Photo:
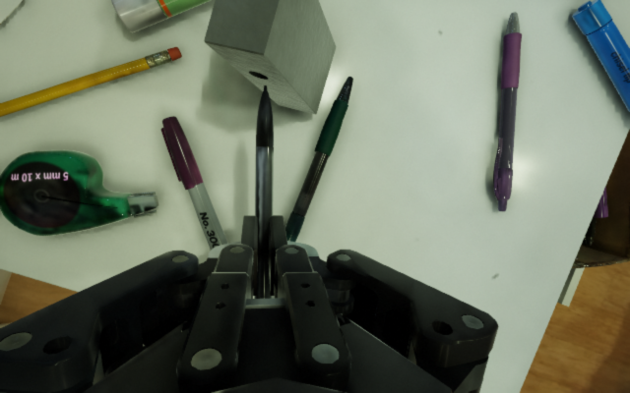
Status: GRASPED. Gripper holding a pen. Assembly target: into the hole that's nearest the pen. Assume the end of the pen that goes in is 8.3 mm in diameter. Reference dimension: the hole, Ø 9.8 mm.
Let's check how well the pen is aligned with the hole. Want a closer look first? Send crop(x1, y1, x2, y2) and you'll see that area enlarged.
crop(200, 50, 330, 180)
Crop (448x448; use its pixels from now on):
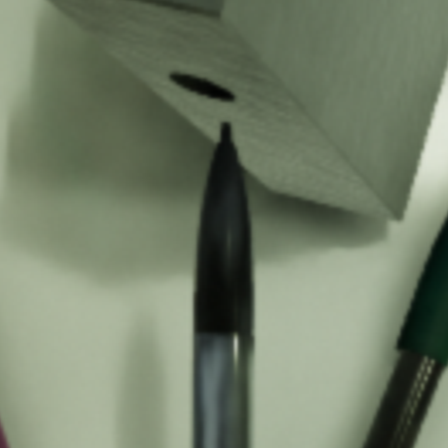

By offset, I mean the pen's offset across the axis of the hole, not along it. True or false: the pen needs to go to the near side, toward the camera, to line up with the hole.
False

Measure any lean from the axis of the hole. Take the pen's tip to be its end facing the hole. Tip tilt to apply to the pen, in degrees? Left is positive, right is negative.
-15°

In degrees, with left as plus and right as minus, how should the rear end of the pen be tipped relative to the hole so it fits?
+15°

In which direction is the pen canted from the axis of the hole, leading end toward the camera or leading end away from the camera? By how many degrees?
0°
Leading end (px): [226, 123]
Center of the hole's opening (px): [202, 87]
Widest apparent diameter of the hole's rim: 71 px
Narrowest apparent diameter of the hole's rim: 16 px
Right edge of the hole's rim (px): [235, 99]
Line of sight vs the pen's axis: 79°
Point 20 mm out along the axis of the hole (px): [163, 223]

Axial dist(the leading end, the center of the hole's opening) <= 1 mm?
No
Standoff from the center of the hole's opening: 5.7 mm
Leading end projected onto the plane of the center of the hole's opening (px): [237, 82]
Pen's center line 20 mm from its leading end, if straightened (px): [185, 265]
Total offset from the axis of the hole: 10.5 mm
